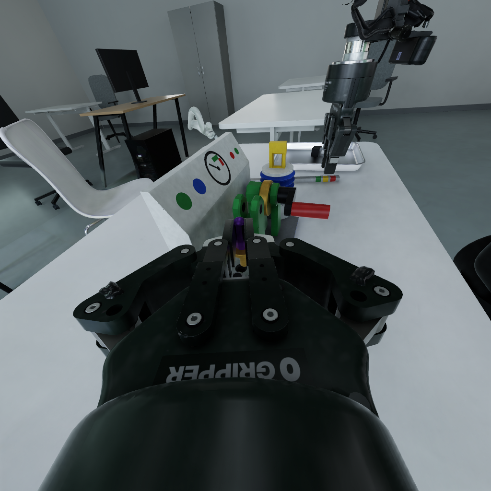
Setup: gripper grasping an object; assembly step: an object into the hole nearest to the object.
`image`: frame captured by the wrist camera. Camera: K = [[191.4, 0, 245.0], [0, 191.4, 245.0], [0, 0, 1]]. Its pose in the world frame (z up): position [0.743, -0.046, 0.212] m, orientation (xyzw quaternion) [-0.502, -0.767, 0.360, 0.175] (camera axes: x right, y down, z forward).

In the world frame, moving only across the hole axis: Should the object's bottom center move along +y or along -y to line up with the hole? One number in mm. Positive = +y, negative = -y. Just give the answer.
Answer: -7
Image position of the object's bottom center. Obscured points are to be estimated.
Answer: (244, 265)
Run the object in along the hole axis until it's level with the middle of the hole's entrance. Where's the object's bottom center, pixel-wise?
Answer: (245, 272)
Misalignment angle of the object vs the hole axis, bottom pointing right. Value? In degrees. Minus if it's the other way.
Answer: -1
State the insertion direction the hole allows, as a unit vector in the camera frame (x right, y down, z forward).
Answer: [0.09, 0.73, 0.68]
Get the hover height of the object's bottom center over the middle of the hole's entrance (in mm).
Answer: 11
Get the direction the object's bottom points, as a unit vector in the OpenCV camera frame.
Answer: [0.07, 0.71, 0.70]
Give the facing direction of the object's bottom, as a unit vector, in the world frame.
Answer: [-0.02, -0.03, -1.00]
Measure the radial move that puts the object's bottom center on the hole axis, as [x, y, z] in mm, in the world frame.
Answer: [-3.2, -6.7, 0.0]
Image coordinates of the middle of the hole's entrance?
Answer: (241, 268)
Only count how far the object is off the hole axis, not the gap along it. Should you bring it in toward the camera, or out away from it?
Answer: Out away from it
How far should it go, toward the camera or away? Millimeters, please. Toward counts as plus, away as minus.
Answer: -6 mm
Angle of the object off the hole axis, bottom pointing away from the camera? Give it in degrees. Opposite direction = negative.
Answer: 2
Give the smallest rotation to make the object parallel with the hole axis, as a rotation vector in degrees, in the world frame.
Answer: [2, -1, 0]
